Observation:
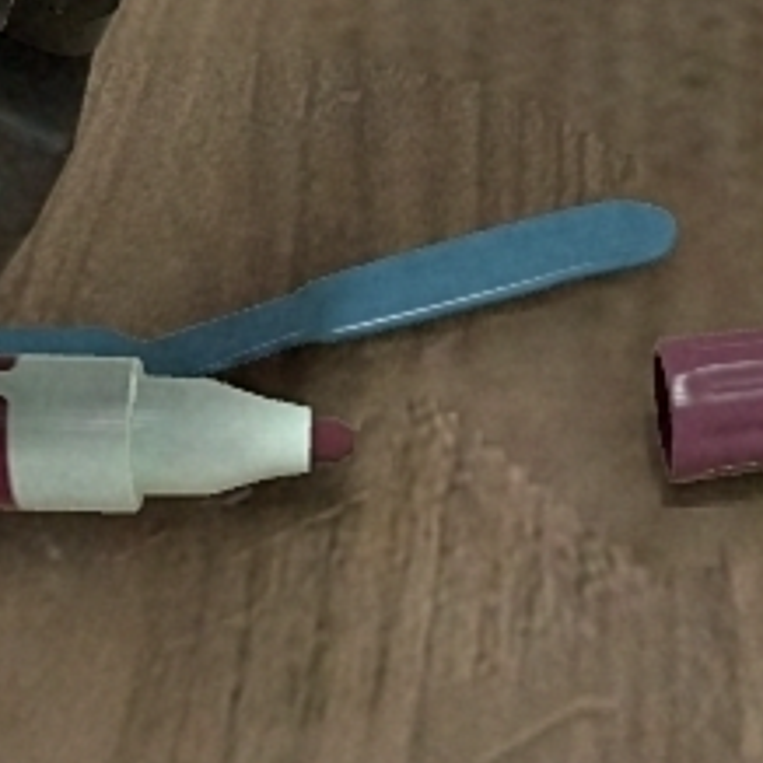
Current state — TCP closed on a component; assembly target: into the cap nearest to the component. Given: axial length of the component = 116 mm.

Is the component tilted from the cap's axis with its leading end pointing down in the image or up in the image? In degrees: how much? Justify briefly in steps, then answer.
Leading end at (353, 441)
30 mm back along its center line: (85, 433)
If it were straight, that would be at (97, 473)
The difference has a component of 40.2 px up in the image
At about 8.84 px/mm, that's 40.2 / 8.84 = 4.5 mm
Its rear end leans asin(4.5 / 30) = 9° that way, so its leading end points down in the image
=> down, 9°

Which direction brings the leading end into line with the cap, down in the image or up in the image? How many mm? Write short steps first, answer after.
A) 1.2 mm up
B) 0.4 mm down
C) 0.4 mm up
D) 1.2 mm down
Leading end at (353, 441), cap at (663, 411)
Gap along the axis ≈ 35.7 mm
Pushed straight in, it lands at (669, 400)
Its miss has a component of 10.2 px up in the image
Scale that way ≈ 8.82 px/mm
Offset = 10.2 / 8.82 = 1.2 mm
=> D

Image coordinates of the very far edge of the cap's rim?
(657, 412)

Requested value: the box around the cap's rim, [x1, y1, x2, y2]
[654, 350, 673, 472]

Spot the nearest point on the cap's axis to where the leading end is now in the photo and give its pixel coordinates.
(361, 450)
